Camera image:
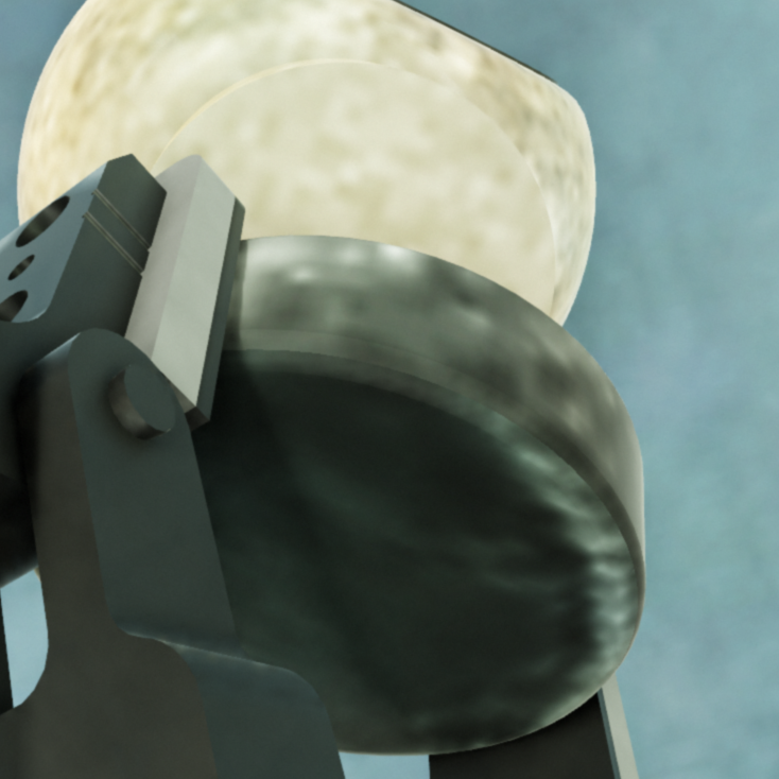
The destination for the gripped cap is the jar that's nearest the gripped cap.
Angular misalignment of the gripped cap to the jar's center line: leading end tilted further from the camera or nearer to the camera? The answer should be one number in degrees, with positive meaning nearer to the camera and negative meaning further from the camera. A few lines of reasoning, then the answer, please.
Leading end at (341, 470)
10 mm back along its center line: (325, 539)
If it were straight, that would be at (352, 510)
The difference has a component of 24.8 px further from the camera
At about 8.57 px/mm, that's 24.8 / 8.57 = 2.9 mm
Its rear end leans asin(2.9 / 10) = 17° that way, so its leading end points nearer to the camera
Answer: 17

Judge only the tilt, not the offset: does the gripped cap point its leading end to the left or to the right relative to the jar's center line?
right

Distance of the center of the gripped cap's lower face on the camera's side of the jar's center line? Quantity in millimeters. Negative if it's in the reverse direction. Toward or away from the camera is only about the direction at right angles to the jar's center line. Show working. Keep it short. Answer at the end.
Leading end at (341, 470), jar at (340, 286)
Gap along the axis ≈ 20.3 mm
Pushed straight on, it lands at (324, 404)
Its miss has a component of 108.0 px further from the camera
Scale that way ≈ 7.5 px/mm
Offset = 108.0 / 7.5 = 14.4 mm
Answer: -14.4
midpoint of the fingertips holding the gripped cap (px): (346, 448)
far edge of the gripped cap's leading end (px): (429, 644)
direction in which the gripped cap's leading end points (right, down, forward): [0.20, -0.65, 0.73]
